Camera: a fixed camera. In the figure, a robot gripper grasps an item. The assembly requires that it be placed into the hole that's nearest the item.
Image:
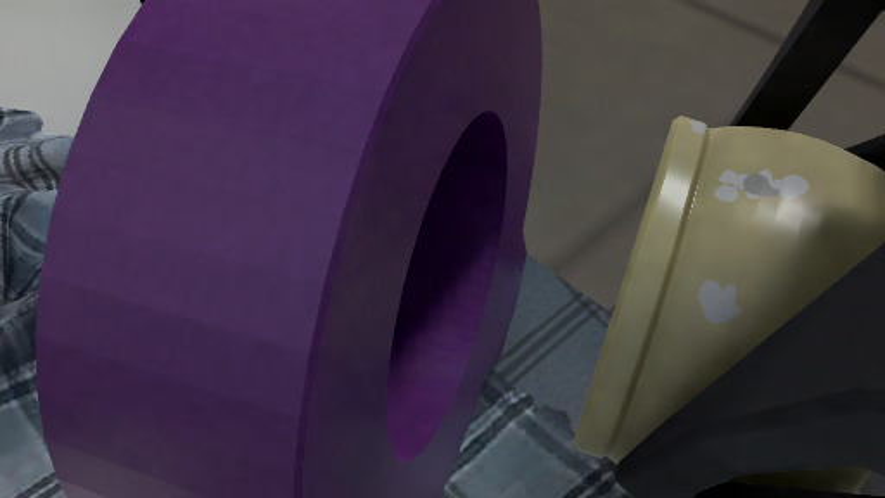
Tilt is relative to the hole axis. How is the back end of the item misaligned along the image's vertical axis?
Tilted down
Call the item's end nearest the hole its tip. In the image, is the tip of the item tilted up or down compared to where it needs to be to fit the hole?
up
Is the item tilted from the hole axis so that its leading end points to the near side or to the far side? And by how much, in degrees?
2° to the near side
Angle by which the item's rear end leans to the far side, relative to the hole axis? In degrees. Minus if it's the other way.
2
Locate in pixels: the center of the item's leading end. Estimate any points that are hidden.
(622, 282)
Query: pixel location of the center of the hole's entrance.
(456, 286)
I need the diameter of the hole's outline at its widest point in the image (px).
360
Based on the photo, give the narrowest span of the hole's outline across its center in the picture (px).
84
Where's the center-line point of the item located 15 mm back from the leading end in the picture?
(694, 304)
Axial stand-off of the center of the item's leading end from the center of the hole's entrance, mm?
34.8 mm
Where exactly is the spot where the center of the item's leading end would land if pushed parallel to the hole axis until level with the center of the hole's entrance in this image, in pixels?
(463, 244)
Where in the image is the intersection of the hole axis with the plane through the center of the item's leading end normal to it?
(611, 326)
